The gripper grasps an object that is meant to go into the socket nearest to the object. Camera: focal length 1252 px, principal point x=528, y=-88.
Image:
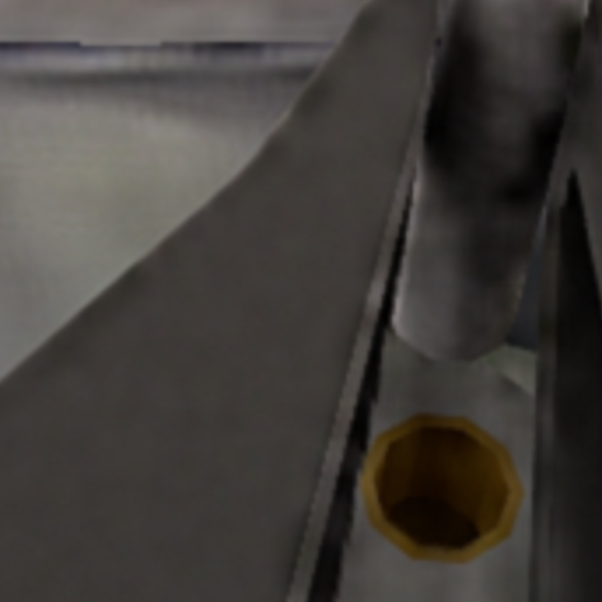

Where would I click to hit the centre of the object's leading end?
x=450, y=313
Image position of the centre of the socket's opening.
x=441, y=485
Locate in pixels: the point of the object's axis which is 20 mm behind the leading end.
x=479, y=166
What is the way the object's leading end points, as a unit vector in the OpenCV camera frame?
[-0.16, 0.79, 0.60]
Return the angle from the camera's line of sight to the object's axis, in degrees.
35.3
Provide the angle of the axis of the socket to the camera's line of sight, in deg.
28.4
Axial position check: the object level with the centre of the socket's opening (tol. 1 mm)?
no
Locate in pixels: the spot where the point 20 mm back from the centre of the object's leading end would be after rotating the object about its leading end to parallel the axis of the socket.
x=481, y=167
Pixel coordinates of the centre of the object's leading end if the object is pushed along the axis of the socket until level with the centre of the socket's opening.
x=430, y=405
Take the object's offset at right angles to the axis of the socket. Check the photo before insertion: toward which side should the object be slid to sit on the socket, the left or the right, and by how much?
The right, 2.8 mm
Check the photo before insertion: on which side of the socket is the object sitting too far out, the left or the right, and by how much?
The left, 2.8 mm
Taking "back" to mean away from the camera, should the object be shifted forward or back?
forward
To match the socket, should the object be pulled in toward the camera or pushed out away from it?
Pulled in
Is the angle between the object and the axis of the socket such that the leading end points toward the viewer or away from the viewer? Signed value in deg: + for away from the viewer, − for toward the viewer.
-0.2
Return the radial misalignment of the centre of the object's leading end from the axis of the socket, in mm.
8.1
